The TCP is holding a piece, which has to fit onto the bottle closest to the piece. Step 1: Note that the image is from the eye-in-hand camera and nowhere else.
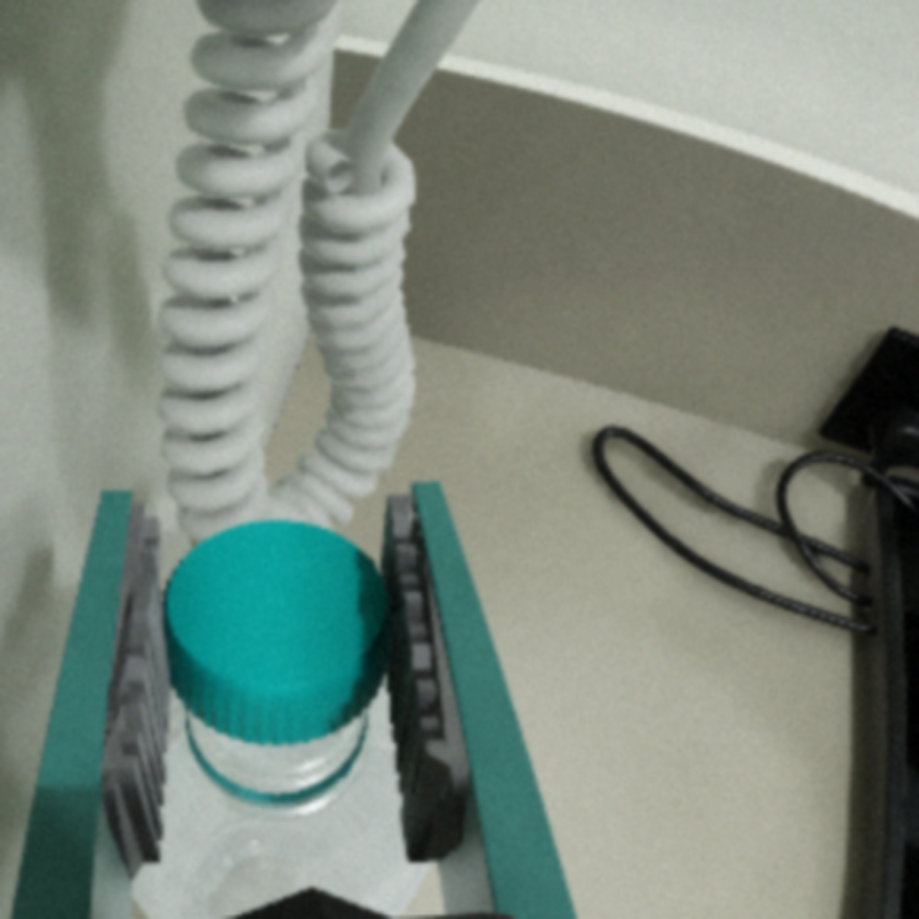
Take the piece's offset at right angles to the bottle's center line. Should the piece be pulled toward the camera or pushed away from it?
pulled
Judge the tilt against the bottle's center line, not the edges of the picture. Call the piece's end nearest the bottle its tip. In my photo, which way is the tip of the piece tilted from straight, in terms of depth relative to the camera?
Toward the camera
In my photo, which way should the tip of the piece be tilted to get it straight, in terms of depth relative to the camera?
Away from the camera
